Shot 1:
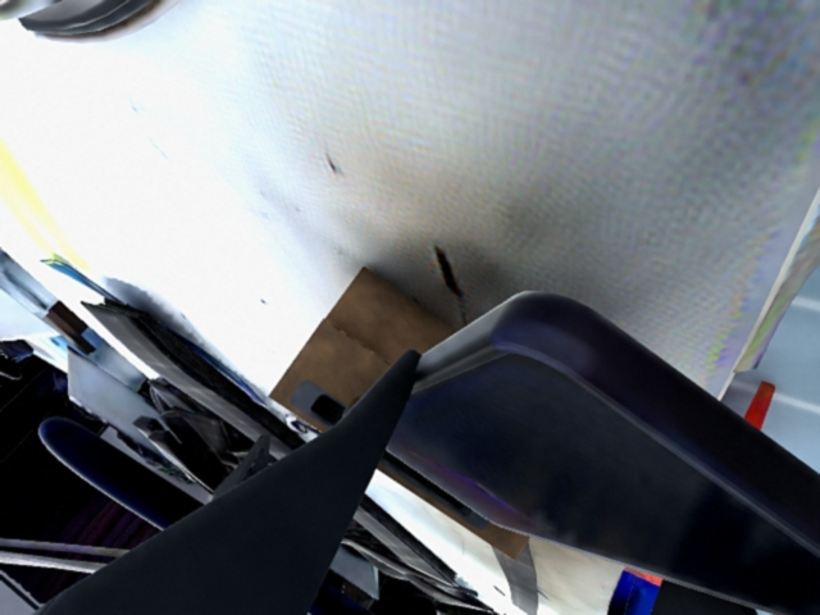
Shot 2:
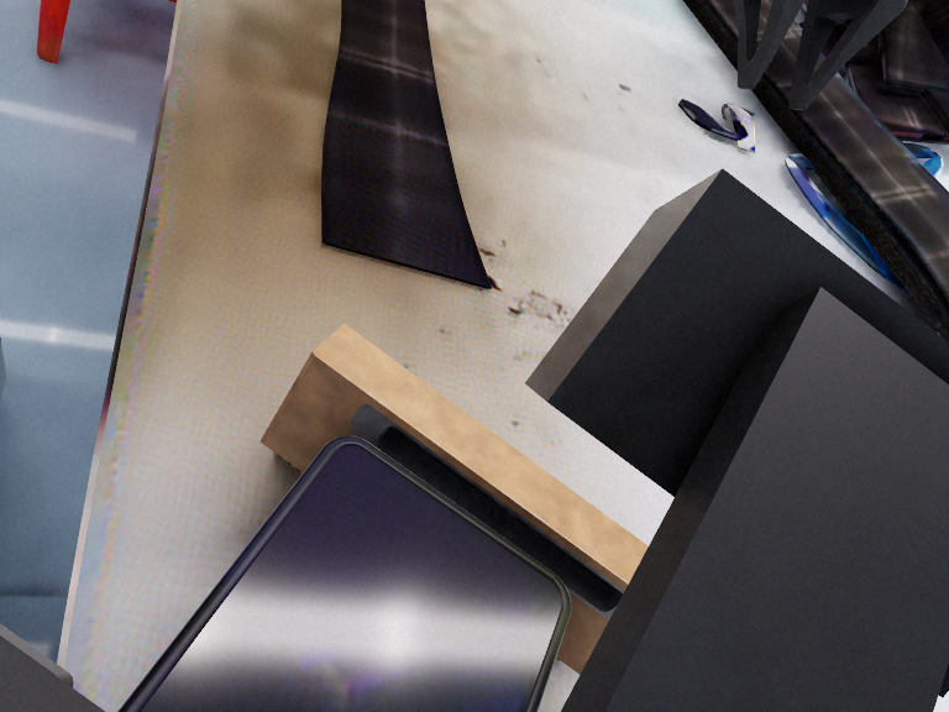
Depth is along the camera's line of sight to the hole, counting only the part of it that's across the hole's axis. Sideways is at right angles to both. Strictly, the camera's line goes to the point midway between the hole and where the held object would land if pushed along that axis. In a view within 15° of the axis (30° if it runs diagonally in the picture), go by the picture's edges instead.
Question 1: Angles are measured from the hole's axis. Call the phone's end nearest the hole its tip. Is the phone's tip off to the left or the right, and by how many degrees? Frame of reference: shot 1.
The left, 6°
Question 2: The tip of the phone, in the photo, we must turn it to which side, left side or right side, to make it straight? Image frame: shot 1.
right
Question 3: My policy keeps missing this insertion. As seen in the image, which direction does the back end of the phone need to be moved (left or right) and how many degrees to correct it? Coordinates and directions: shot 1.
Left, 6 degrees
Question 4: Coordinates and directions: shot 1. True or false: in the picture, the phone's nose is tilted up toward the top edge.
False
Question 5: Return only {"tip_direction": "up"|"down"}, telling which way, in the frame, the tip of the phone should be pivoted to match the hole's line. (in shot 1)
{"tip_direction": "up"}
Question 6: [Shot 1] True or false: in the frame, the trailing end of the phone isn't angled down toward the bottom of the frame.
True
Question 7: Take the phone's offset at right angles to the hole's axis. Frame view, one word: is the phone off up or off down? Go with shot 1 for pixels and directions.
down
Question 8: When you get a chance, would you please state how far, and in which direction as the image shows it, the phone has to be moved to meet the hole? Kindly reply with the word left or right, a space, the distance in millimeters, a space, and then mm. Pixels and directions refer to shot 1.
left 10.9 mm
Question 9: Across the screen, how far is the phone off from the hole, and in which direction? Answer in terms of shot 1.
10.9 mm to the right
